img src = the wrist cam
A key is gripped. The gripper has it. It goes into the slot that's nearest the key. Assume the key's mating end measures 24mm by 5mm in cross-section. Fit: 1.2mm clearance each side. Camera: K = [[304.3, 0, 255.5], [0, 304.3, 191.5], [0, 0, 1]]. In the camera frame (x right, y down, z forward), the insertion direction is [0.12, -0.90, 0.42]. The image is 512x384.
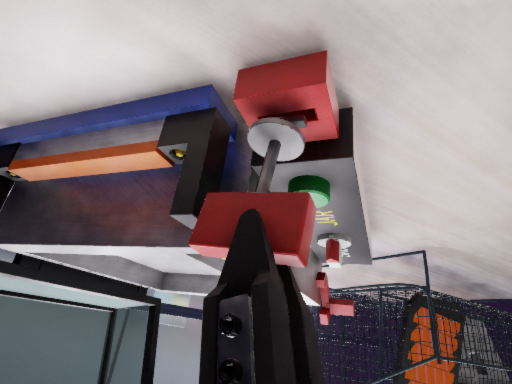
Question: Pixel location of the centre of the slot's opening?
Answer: (287, 118)
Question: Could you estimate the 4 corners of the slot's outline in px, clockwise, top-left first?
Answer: (258, 117), (314, 108), (317, 119), (263, 127)
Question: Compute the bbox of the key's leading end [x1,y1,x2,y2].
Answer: [257, 112, 307, 124]
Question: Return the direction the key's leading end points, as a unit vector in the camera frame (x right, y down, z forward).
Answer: [0.24, -0.84, 0.49]
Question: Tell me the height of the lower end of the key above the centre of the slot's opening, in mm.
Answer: 2.1 mm
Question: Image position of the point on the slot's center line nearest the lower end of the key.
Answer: (287, 122)
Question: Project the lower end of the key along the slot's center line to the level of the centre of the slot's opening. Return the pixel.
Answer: (282, 115)
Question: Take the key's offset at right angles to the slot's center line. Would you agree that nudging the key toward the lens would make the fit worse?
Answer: Yes
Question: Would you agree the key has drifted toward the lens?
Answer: Yes
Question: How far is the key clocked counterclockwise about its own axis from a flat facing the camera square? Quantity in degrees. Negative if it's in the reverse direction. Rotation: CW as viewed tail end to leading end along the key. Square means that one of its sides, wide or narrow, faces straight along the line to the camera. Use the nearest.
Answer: 29
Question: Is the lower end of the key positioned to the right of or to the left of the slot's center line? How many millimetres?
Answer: left, 2.6 mm
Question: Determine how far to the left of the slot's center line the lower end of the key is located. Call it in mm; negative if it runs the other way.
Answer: 2.6
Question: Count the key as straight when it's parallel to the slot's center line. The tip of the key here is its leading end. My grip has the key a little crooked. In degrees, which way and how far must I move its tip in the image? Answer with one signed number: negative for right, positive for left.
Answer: 7°
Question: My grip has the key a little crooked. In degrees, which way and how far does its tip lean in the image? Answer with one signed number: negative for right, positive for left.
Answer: -7°
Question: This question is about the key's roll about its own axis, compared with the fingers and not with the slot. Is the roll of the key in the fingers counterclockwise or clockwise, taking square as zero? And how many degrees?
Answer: clockwise, 6°
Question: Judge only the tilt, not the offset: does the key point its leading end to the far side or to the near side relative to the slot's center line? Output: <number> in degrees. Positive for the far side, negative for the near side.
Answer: 5
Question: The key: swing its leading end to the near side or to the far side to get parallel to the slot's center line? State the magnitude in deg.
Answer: near side, 5°
